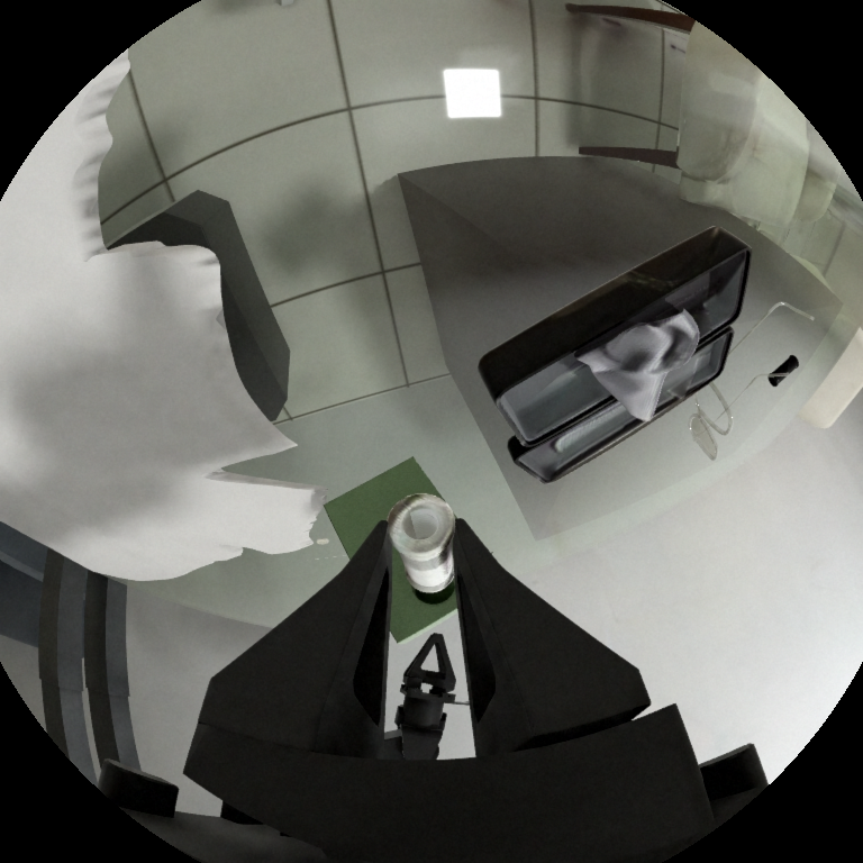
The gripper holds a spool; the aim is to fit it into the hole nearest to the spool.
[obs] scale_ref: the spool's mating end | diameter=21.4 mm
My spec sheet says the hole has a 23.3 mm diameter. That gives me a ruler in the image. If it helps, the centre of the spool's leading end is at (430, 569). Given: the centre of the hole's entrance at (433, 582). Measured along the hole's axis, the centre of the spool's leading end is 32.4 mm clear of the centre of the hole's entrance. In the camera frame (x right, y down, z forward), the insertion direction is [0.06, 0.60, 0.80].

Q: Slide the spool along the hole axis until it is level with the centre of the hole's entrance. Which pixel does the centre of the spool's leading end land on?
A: (434, 583)
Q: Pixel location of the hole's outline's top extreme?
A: (433, 561)
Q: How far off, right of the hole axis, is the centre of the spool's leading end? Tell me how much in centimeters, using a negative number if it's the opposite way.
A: 0.0
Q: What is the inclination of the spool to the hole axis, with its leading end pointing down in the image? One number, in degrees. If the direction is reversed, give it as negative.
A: 4
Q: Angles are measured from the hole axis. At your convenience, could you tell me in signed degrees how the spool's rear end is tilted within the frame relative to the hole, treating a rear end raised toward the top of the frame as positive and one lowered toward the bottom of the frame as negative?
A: +4°
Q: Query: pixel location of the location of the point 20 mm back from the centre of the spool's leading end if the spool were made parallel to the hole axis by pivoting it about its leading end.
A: (427, 557)
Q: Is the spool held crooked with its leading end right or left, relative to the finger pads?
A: Right
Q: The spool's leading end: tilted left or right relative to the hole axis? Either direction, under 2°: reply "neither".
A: neither
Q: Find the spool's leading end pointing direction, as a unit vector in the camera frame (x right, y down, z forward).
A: [0.07, 0.64, 0.76]
